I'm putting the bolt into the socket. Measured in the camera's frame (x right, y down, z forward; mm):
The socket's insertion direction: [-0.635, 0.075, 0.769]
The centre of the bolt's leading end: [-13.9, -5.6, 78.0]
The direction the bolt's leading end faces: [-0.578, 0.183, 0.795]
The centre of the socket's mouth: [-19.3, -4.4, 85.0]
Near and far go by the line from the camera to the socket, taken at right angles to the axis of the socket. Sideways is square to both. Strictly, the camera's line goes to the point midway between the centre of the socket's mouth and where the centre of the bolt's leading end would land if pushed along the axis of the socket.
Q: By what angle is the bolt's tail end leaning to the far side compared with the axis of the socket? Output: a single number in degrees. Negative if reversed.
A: -2
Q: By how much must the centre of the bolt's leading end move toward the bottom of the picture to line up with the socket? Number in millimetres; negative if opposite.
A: 1
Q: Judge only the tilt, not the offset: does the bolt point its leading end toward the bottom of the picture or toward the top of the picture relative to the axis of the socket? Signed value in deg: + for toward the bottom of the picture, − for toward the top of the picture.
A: 7
